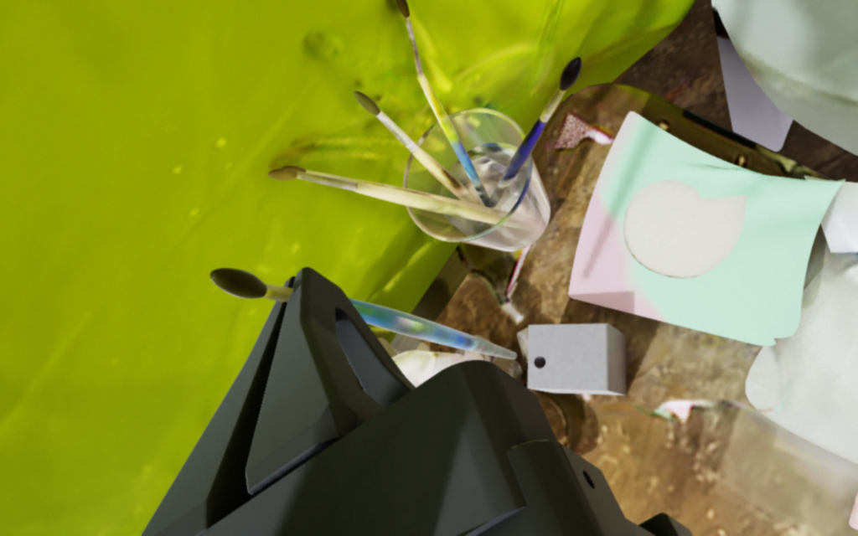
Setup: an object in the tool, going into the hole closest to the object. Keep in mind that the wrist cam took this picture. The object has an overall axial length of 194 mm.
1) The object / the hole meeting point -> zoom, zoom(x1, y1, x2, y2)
zoom(470, 310, 570, 410)
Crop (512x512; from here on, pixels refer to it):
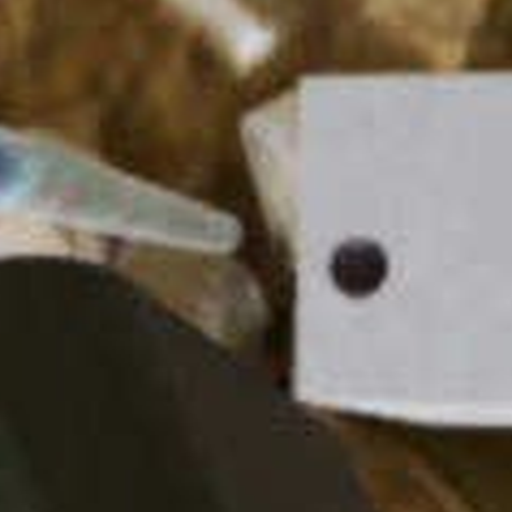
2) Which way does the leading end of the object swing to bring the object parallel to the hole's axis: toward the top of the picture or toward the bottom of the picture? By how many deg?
0°
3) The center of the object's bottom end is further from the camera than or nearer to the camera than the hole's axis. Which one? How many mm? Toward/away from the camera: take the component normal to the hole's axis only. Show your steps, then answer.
Leading end at (223, 234), hole at (358, 266)
Gap along the axis ≈ 30.1 mm
Pushed straight in, it lands at (326, 264)
Its miss has a component of 31.2 px further from the camera
Scale that way ≈ 9.63 px/mm
Offset = 31.2 / 9.63 = 3.2 mm
Final answer: Further, 3.2 mm
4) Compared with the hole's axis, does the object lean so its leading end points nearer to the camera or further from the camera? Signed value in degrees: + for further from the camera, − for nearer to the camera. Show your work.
If it were straight, the object would be seen about 21° from end-on
It's seen about 20° from end-on
Its back end leans 21 - 20 = 1° nearer to the camera, so its leading end points further from the camera
Final answer: +1
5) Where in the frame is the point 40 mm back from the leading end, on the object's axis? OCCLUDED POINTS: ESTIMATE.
(63, 191)
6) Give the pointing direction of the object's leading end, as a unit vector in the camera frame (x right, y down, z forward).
[0.44, 0.21, 0.87]
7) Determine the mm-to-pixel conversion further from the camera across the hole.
9.7
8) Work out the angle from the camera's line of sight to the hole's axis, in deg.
18°
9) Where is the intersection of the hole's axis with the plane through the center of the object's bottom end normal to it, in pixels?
(257, 236)
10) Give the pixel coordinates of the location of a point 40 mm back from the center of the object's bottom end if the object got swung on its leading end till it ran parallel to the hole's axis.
(56, 184)
